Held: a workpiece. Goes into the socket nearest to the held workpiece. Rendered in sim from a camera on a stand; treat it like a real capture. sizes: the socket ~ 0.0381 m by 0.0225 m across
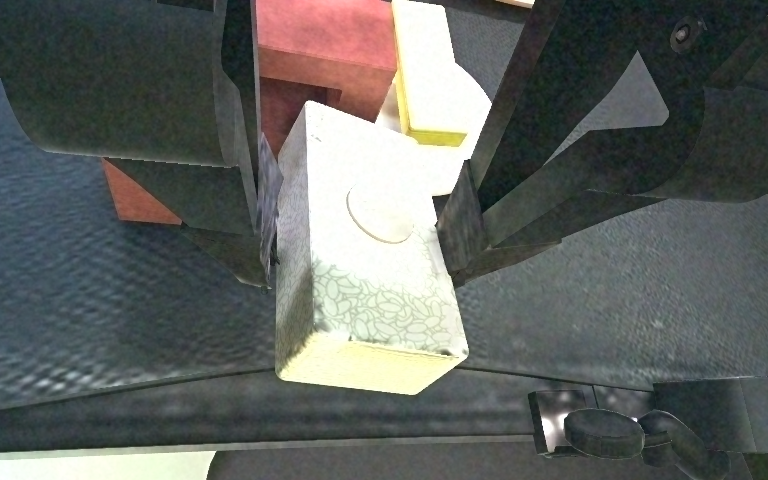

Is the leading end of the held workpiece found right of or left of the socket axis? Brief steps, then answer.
Leading end at (348, 145), socket at (268, 107)
Gap along the axis ≈ 8.1 mm
Pushed straight in, it lands at (347, 123)
Its miss has a component of 79.3 px right
Scale that way ≈ 3.46 px/mm
Offset = 79.3 / 3.46 = 22.9 mm
So: Right

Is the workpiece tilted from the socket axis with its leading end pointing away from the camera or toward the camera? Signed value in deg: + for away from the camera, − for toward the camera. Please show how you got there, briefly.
If it were straight, the workpiece would be seen about 52° from end-on
It's seen about 42° from end-on
Its tail end leans 52 - 42 = 10° toward the camera, so its leading end points away from the camera
So: 10

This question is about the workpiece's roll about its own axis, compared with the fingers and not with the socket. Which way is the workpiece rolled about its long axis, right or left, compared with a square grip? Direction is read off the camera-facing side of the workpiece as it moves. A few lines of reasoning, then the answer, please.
Across its leading end, its midline runs from (291, 125) to (400, 162)
Square in the fingers, that would run from (286, 140) to (407, 150)
So it's rolled about 17° right
So: Right

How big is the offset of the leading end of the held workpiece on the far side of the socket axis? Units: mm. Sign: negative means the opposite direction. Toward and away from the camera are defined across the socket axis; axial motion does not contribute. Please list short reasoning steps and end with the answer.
Leading end at (348, 145), socket at (268, 107)
Gap along the axis ≈ 8.1 mm
Pushed straight in, it lands at (347, 123)
Its miss has a component of 13.6 px away from the camera
Scale that way ≈ 2.32 px/mm
Offset = 13.6 / 2.32 = 5.9 mm
So: 5.9

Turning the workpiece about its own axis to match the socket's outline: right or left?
Left

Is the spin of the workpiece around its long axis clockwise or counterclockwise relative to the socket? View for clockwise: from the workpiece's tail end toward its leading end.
Clockwise

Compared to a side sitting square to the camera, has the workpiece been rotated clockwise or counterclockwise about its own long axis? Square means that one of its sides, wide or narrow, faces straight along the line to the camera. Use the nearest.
Clockwise
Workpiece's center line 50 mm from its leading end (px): (367, 288)
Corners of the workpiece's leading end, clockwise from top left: (306, 97), (418, 138), (383, 184), (277, 151)
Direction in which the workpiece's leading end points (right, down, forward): [-0.13, -0.78, 0.61]
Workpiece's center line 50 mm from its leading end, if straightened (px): (355, 306)
